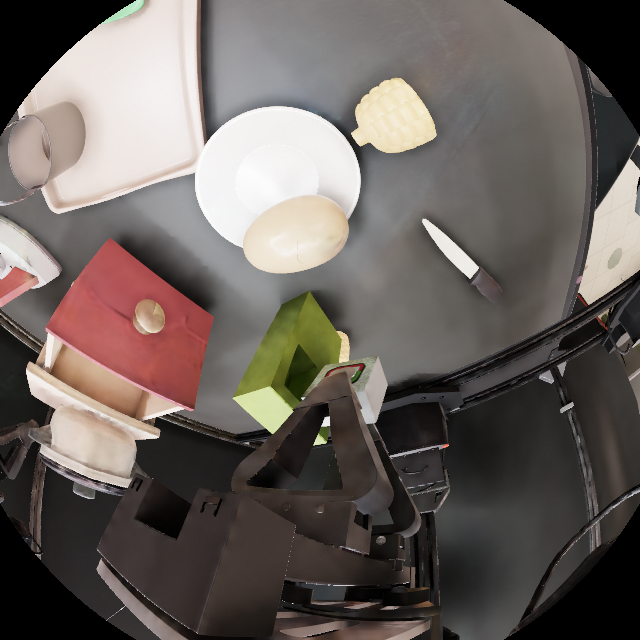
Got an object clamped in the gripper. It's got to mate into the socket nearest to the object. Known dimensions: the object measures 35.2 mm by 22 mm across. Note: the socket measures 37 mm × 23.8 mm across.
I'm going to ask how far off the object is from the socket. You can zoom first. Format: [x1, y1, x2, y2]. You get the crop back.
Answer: [220, 310, 420, 510]
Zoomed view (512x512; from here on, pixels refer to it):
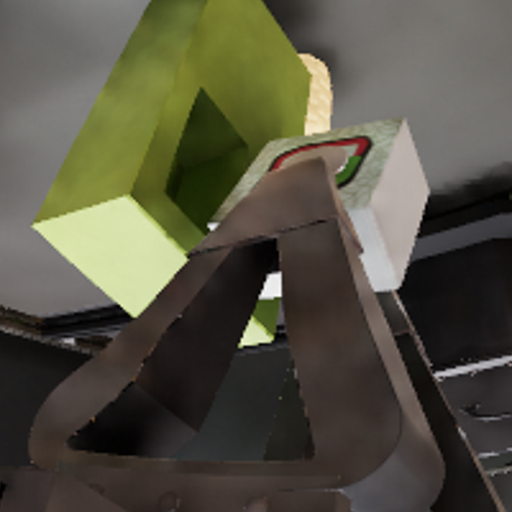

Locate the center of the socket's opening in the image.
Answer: [211, 166]

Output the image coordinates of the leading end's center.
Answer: [256, 216]

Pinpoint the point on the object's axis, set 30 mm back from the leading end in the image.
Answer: [376, 202]

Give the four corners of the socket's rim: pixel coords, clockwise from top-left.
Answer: [199, 84], [249, 147], [224, 256], [162, 190]

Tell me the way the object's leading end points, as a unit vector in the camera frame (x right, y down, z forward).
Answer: [-0.85, 0.23, 0.48]

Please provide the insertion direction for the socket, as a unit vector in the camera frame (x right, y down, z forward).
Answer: [-0.84, 0.38, 0.39]

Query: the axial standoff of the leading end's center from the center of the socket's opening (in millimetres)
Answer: 7.3 mm

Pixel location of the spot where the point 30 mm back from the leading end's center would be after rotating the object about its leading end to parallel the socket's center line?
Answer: [373, 180]

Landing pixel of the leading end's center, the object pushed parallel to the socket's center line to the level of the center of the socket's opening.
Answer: [230, 223]

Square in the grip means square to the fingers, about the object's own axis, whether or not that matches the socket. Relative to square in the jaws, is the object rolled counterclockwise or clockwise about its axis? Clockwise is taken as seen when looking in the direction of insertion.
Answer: clockwise

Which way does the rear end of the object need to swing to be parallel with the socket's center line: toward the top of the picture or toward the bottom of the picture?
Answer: up

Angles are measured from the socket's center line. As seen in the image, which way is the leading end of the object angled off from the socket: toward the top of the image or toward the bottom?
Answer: top

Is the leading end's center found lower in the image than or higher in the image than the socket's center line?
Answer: lower

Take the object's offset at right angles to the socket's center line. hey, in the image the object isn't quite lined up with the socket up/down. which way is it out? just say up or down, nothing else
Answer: down

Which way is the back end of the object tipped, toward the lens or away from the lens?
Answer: Toward the lens

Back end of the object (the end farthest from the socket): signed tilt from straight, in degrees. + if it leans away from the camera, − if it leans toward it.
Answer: -3°

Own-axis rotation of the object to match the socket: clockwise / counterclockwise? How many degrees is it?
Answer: counterclockwise, 15 degrees
